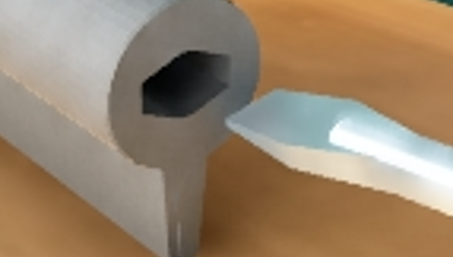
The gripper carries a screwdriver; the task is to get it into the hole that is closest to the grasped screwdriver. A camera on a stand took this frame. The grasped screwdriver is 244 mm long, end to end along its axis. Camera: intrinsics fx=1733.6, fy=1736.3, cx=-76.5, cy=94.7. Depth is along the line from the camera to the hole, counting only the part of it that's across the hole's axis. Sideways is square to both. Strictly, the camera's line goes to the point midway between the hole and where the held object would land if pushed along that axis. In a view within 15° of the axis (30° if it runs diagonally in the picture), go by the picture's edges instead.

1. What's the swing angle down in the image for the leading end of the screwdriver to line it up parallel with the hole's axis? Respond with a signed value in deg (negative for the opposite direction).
-7

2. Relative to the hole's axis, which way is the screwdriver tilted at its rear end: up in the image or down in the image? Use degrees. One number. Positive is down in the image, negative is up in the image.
-7

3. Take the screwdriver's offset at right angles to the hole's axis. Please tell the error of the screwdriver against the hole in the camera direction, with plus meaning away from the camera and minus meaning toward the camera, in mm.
+9.7 mm

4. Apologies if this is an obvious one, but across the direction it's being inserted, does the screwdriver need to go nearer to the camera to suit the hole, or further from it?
nearer

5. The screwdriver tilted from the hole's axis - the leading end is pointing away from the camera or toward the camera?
away

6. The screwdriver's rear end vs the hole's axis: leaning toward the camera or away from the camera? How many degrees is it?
toward, 6°

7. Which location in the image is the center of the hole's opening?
(186, 84)

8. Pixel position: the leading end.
(251, 107)

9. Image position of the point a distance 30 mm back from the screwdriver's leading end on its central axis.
(448, 179)

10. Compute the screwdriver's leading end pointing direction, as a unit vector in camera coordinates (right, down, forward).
[-0.44, -0.22, 0.87]

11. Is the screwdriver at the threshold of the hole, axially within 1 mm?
yes

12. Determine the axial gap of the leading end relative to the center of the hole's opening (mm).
0.3 mm

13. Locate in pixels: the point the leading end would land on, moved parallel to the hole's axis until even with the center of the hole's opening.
(250, 106)
